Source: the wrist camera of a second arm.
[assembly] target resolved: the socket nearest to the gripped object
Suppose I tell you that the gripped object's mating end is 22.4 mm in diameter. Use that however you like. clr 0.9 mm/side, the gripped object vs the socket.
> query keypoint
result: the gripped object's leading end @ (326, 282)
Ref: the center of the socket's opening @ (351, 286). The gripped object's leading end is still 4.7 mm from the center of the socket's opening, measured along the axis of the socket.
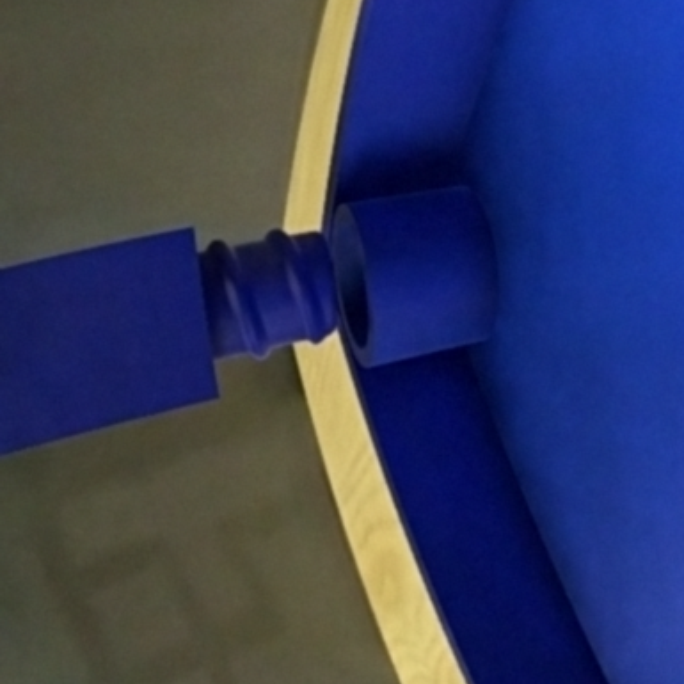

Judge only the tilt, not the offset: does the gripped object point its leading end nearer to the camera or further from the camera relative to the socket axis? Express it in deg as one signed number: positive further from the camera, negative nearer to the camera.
-2
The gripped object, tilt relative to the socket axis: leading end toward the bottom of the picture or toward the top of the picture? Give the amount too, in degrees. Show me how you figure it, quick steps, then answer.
Leading end at (326, 282)
50 mm back along its center line: (80, 336)
If it were straight, that would be at (79, 340)
The difference has a component of 3.9 px toward the top of the picture
At about 5.68 px/mm, that's 3.9 / 5.68 = 0.7 mm
Its tail end leans asin(0.7 / 50) = 1° that way, so its leading end points toward the bottom of the picture
=> Down, 1 degree
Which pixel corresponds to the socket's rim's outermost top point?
(342, 222)
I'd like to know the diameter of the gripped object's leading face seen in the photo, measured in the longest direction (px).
106 px
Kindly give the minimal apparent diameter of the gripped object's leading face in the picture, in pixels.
15 px
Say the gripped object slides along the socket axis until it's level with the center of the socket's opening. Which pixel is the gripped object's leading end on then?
(349, 278)
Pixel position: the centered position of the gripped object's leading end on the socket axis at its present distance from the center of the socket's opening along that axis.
(328, 290)
